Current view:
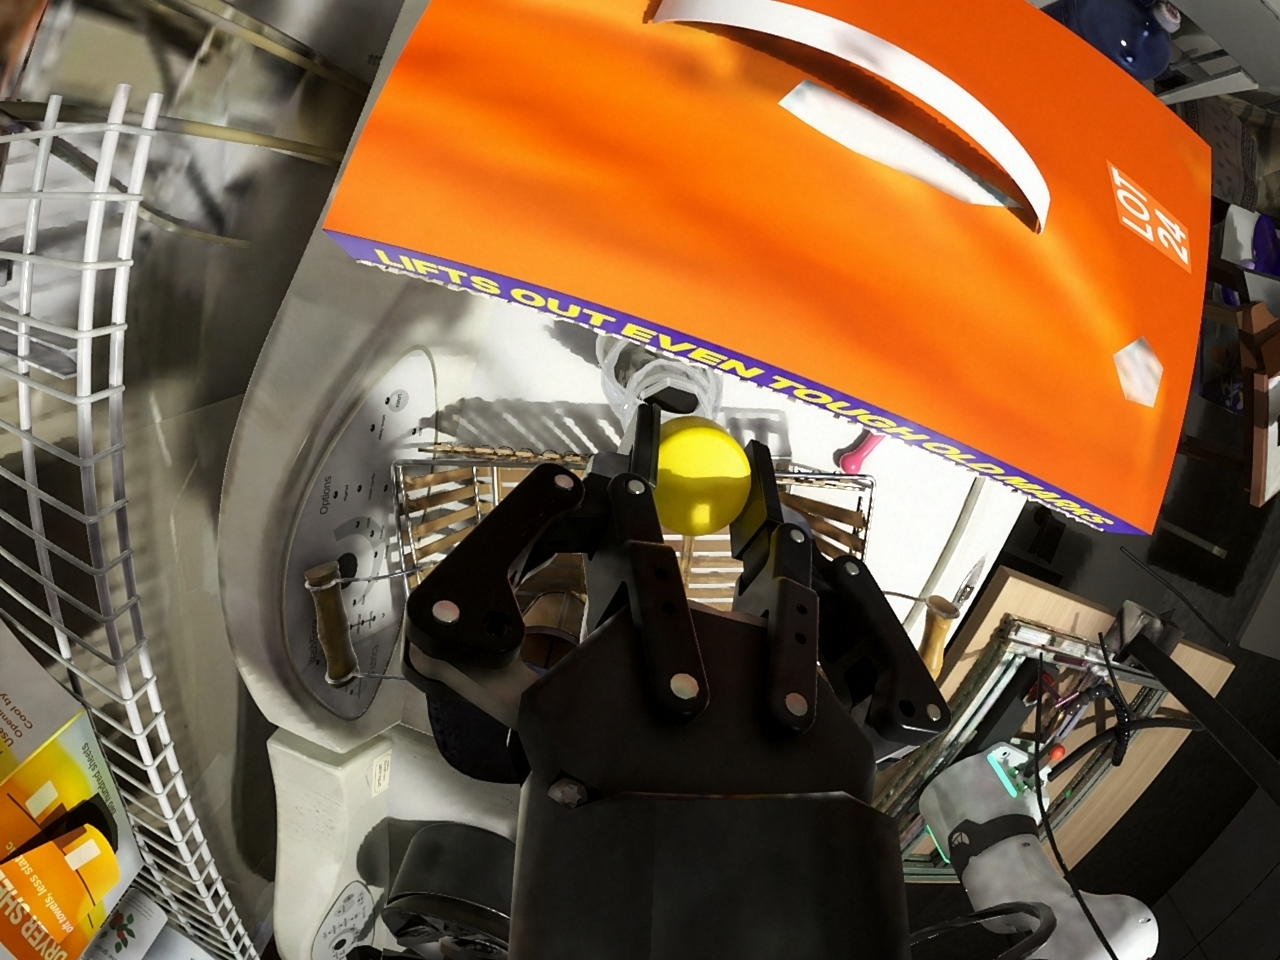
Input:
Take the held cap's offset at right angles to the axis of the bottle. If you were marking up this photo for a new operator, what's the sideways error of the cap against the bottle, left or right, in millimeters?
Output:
Right, 5.0 mm
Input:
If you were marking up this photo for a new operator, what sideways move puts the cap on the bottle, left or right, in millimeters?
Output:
Left, 5.0 mm
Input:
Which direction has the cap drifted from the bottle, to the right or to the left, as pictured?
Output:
It has drifted to the right.
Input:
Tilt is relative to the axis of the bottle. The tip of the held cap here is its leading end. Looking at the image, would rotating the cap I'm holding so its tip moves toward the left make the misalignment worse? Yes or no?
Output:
Yes
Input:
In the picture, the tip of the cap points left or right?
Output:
left
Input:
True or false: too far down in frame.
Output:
True
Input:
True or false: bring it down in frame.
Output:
False
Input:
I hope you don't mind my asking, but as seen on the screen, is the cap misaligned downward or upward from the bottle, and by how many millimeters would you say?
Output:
Downward, 8.7 mm
